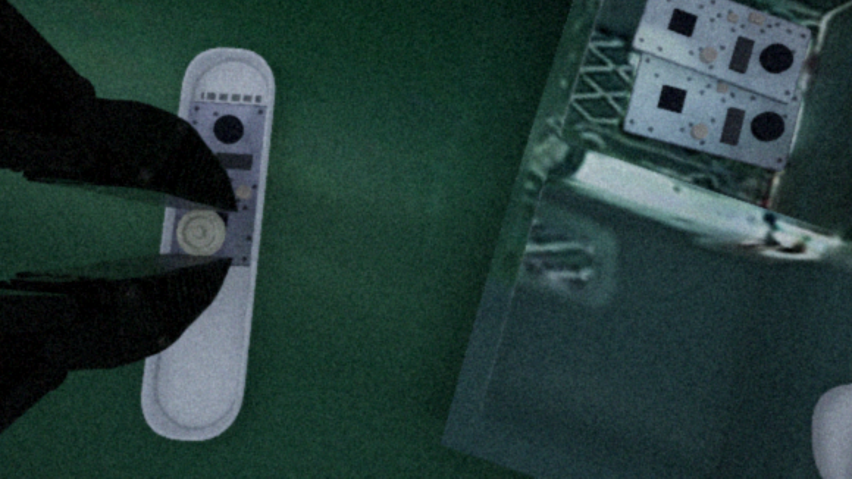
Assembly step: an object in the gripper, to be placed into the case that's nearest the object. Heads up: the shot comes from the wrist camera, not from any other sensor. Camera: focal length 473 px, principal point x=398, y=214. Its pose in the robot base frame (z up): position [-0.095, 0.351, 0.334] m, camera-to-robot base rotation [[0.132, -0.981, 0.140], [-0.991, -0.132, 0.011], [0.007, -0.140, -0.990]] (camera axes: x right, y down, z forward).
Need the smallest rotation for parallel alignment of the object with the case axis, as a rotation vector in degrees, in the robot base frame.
[1, 6, 0]
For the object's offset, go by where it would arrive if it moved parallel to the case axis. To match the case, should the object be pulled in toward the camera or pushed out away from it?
Pulled in
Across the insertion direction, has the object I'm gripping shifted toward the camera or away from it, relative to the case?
It has shifted away from the camera.
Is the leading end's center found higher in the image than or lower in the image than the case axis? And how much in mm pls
1 mm lower
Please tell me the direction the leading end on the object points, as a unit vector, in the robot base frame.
[0.10, -0.02, -1.00]
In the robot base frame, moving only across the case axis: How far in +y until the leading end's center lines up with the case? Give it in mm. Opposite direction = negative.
-2
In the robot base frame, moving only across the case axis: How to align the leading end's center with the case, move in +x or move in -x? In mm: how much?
0 mm
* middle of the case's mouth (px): x=210, y=233
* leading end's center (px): x=201, y=232
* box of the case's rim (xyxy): [139, 50, 272, 437]
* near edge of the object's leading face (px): x=225, y=238
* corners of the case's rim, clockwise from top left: x=190, y=50, x=272, y=55, x=232, y=437, x=139, y=431
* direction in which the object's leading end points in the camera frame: [0.02, 0.05, 1.00]
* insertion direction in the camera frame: [-0.01, 0.14, 0.99]
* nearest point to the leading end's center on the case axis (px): x=207, y=232
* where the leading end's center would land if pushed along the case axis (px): x=204, y=233
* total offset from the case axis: 2 mm
